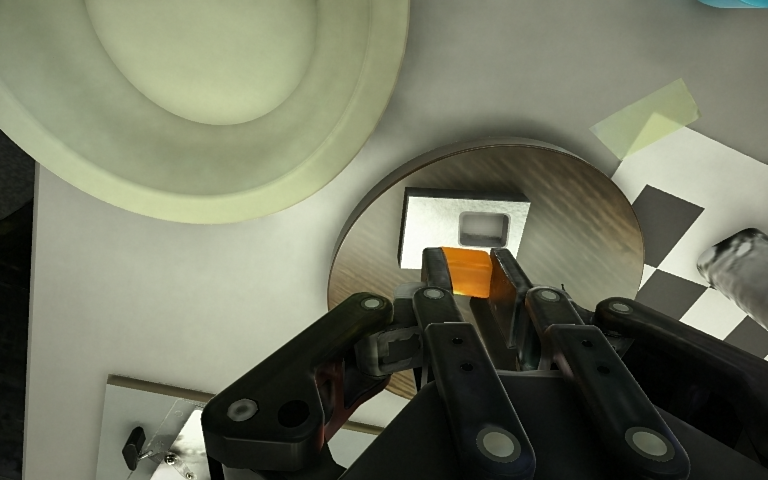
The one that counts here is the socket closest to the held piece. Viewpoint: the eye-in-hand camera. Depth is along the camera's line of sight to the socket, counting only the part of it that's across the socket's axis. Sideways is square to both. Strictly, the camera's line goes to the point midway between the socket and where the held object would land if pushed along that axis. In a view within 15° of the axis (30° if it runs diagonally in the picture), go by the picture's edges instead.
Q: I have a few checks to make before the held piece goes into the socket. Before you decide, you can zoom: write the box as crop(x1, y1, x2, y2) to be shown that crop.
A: crop(360, 170, 550, 360)
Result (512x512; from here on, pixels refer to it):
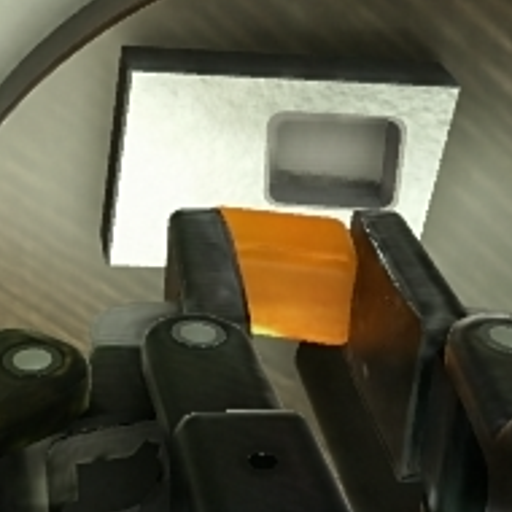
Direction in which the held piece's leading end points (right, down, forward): [0.09, -0.52, 0.85]
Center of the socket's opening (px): (334, 163)
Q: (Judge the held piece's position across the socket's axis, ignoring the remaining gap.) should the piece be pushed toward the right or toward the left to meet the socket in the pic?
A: toward the right
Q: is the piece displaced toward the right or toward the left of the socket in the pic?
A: toward the left
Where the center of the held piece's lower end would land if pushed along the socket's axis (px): (237, 166)
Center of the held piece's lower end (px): (273, 251)
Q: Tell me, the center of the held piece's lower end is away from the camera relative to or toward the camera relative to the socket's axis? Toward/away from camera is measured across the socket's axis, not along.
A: Toward
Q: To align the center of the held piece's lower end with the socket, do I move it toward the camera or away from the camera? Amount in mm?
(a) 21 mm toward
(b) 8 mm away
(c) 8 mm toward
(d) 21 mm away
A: b
